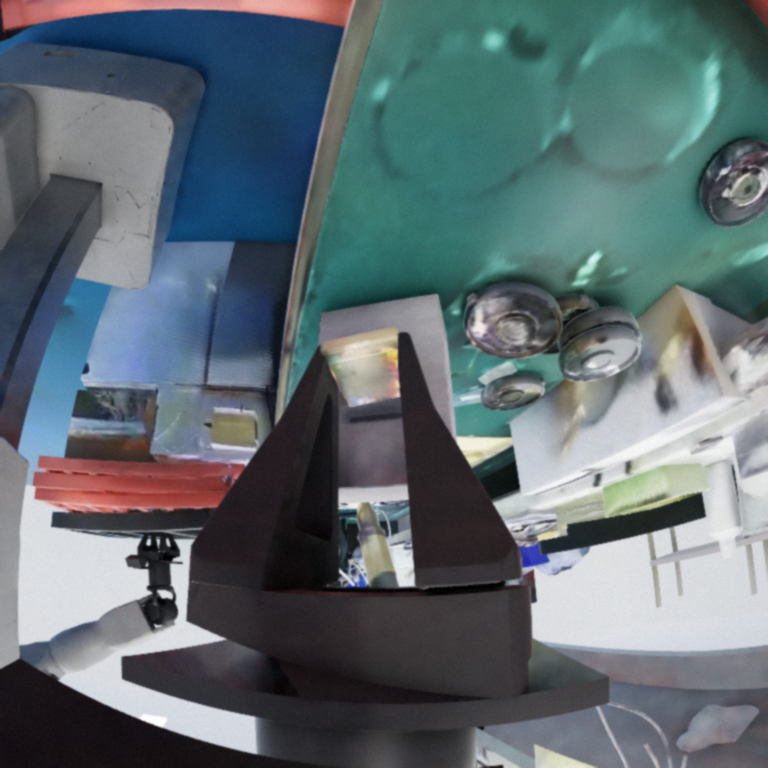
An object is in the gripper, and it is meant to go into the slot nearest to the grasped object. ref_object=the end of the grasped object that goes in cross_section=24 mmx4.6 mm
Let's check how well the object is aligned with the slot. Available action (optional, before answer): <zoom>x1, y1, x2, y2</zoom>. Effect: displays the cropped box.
<zoom>290, 300, 460, 470</zoom>
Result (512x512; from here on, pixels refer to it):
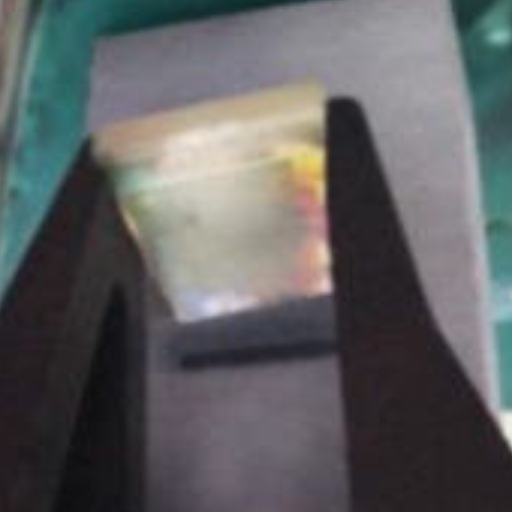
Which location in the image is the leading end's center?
x=271, y=292
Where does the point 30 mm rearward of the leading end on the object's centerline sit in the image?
x=212, y=137
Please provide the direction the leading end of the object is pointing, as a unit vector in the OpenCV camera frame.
[0.19, 0.55, 0.81]
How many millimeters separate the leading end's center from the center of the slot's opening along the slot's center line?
6.7 mm
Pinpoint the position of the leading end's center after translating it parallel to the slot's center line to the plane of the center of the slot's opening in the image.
x=285, y=312
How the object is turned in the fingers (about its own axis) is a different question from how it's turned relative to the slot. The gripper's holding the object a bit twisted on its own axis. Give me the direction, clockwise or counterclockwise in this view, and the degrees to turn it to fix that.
Clockwise, 7°
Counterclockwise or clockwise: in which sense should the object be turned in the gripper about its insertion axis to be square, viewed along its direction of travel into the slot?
Clockwise
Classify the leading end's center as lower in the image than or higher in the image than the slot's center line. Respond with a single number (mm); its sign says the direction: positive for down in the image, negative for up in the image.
-2.7
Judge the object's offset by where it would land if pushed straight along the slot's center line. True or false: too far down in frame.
False
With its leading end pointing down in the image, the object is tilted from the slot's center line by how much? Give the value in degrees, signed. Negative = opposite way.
8
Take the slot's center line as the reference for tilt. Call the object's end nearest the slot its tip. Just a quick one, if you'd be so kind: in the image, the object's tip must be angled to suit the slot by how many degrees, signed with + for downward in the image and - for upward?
-8°
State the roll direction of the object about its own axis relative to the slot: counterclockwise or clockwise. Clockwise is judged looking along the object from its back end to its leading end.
counterclockwise
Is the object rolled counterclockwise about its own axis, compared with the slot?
yes
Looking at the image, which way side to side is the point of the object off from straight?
Left
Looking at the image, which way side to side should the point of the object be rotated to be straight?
Right
